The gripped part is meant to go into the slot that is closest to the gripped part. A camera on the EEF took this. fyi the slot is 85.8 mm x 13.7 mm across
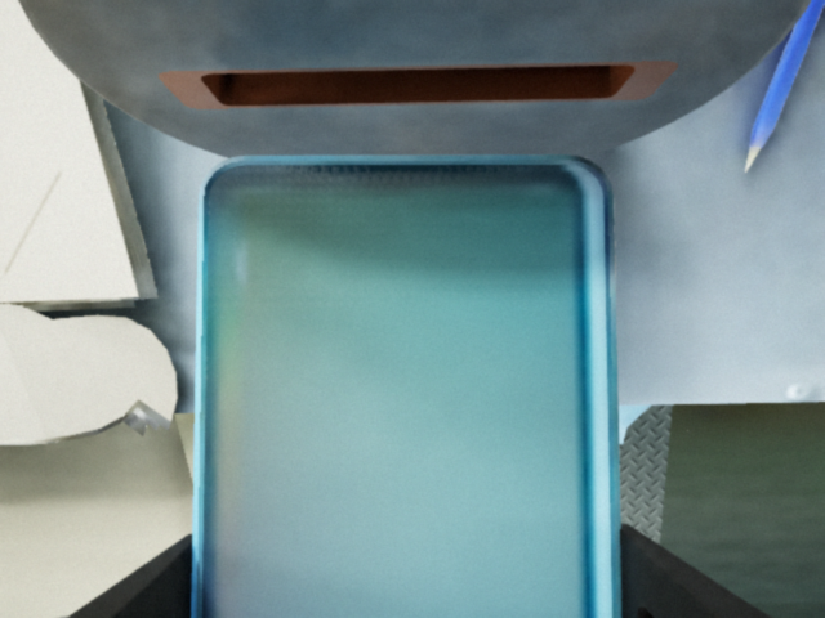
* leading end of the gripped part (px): (406, 161)
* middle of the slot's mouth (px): (417, 86)
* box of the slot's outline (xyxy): [196, 64, 639, 106]
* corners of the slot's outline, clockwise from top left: (196, 74), (639, 64), (612, 98), (222, 106)
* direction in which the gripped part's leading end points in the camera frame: [0.00, -1.00, 0.05]

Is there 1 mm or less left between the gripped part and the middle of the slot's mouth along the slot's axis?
no
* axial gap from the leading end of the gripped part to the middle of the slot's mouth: 14.4 mm
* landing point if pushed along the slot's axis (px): (405, 95)

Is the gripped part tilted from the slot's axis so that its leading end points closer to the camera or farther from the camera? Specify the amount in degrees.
closer, 0.7 degrees

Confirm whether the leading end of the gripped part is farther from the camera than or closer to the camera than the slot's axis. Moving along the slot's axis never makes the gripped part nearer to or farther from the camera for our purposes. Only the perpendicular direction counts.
farther

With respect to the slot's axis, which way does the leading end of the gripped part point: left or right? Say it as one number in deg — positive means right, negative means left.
1.0

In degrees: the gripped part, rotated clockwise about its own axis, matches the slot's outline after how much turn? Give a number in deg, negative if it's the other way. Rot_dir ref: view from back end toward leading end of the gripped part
-0.4

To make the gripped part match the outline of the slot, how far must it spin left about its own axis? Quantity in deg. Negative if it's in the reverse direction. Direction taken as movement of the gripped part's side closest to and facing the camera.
0.4
